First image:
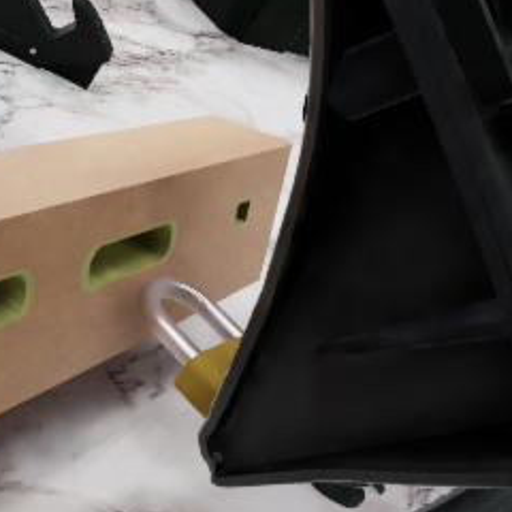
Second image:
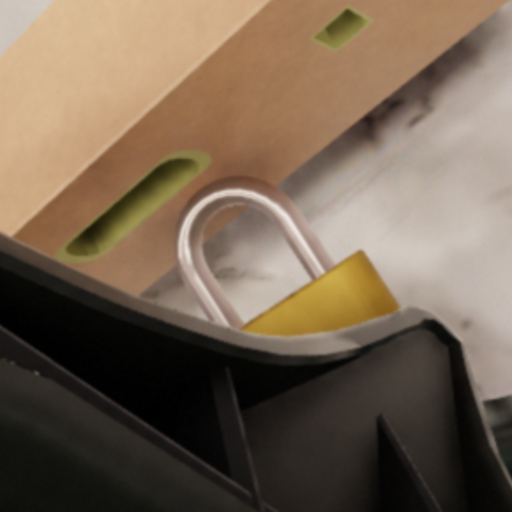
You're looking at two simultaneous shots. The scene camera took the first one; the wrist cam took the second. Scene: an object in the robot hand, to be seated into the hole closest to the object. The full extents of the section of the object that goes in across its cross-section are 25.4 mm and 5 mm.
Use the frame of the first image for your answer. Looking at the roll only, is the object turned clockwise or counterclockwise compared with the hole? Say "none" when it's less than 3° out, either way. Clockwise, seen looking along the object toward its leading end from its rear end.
clockwise
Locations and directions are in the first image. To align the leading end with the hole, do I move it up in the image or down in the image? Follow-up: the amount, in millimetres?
3.6 mm up
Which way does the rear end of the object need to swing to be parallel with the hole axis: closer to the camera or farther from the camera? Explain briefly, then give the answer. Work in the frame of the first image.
If it were straight, the object would be seen about 61° from end-on
It's seen about 70° from end-on
Its rear end leans 70 - 61 = 9° farther from the camera, so its leading end points closer to the camera
Answer: closer
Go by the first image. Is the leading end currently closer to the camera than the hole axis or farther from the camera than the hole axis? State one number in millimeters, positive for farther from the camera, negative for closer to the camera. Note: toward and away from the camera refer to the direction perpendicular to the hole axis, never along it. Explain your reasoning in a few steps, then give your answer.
The first image: leading end at (150, 280), hole at (132, 254)
The second image: leading end at (201, 187), hole at (132, 209)
Let g be the gap along the axis, d the offset away from the first image's camera, and s the offset downward in the first image
s ≈ 3.6 mm
In the first image it looks 6.4 mm out along the axis: 0.86 g + 0.51 d - 0.01 s = 6.4
In the second image it looks 12.6 mm across the axis (right is positive): 0.99 d + 0.14 s = 12.6
Solving: g = 0.2 mm, d = 12.2 mm
Answer: +12.2
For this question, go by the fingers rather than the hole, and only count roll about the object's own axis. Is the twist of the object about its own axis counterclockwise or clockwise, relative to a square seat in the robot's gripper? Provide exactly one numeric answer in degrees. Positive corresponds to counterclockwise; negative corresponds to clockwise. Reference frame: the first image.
-9
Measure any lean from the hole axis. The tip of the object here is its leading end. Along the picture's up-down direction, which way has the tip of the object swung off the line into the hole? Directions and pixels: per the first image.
Upward
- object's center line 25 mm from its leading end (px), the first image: (223, 355)
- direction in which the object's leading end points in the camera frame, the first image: [-0.69, -0.64, 0.34]
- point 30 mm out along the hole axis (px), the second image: (198, 363)
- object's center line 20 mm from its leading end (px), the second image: (264, 282)
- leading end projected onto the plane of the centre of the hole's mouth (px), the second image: (201, 186)
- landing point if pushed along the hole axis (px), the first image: (149, 279)
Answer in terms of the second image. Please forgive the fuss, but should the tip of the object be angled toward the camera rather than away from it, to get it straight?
No
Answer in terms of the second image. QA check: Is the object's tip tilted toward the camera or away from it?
The tip is tilted 19° toward the camera.
